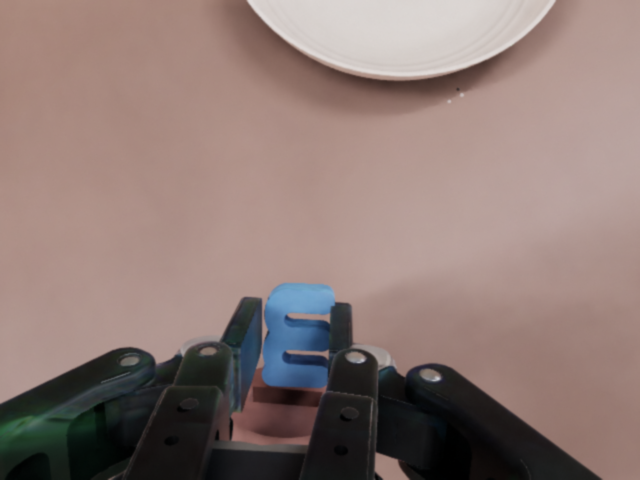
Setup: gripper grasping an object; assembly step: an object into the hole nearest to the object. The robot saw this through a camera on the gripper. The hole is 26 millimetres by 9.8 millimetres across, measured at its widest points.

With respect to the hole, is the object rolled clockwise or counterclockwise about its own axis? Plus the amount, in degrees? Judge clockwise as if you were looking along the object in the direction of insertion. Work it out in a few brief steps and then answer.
Across its leading end, its midline runs from [265, 380] to [324, 384]
Matched to the hole, that would run from [265, 379] to [324, 384]
So it's rolled about 2° counterclockwise
Answer: counterclockwise, 2°
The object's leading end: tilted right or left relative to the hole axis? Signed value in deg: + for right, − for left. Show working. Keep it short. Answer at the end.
Leading end at [295, 382]
30 mm back along its center line: [300, 304]
If it were straight, that would be at [299, 304]
The difference has a component of 0.7 px right
At about 2.87 px/mm, that's 0.7 / 2.87 = 0.2 mm
Its rear end leans asin(0.2 / 30) = 0° that way
Answer: 0
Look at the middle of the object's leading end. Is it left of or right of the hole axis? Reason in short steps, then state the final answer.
Leading end at [295, 382], hole at [286, 396]
Gap along the axis ≈ 5.0 mm
Pushed straight in, it lands at [294, 394]
Its miss has a component of 8.2 px right
Scale that way ≈ 2.75 px/mm
Offset = 8.2 / 2.75 = 3.0 mm
Answer: right
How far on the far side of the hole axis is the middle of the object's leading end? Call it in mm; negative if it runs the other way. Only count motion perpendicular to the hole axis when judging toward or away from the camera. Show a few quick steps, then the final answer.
Leading end at [295, 382], hole at [286, 396]
Gap along the axis ≈ 5.0 mm
Pushed straight in, it lands at [294, 394]
Its miss has a component of 2.3 px away from the camera
Scale that way ≈ 1.56 px/mm
Offset = 2.3 / 1.56 = 1.5 mm
Answer: 1.5
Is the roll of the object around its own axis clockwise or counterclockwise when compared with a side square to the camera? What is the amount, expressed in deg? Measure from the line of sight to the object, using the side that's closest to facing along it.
clockwise, 2°
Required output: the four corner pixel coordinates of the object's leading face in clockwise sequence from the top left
[266, 374], [324, 378], [325, 390], [263, 386]
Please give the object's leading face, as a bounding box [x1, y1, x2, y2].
[263, 374, 325, 390]
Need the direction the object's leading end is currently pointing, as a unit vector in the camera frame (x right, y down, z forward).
[-0.07, 0.98, 0.21]
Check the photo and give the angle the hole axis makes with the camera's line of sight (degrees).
57°
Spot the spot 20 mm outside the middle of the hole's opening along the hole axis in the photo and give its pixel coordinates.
[288, 346]
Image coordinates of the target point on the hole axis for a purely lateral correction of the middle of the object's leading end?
[286, 384]
